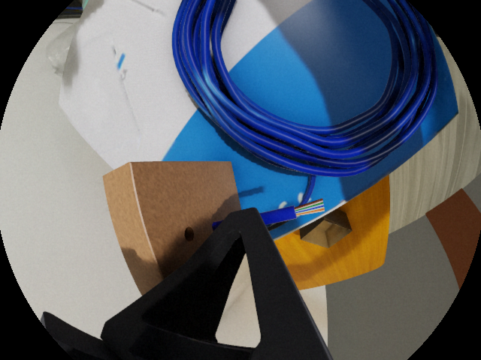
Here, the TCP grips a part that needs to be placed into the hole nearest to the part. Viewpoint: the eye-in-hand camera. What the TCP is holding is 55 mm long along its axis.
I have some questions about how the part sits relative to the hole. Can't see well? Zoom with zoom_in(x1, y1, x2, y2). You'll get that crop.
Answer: zoom_in(150, 190, 250, 290)
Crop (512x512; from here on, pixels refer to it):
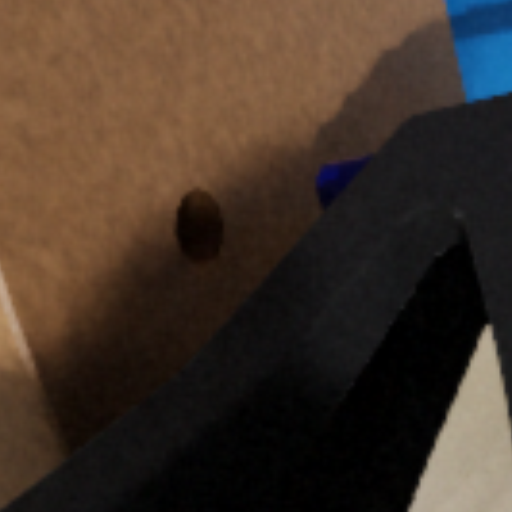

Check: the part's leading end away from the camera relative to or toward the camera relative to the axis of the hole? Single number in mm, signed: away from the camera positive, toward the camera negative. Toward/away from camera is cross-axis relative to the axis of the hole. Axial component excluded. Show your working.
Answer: Leading end at (333, 190), hole at (200, 227)
Gap along the axis ≈ 11.0 mm
Pushed straight in, it lands at (246, 196)
Its miss has a component of 48.8 px away from the camera
Scale that way ≈ 5.61 px/mm
Offset = 48.8 / 5.61 = 8.7 mm
So: 8.7

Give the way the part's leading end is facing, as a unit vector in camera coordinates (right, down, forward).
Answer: [-0.90, 0.26, 0.36]

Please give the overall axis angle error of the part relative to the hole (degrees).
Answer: 5
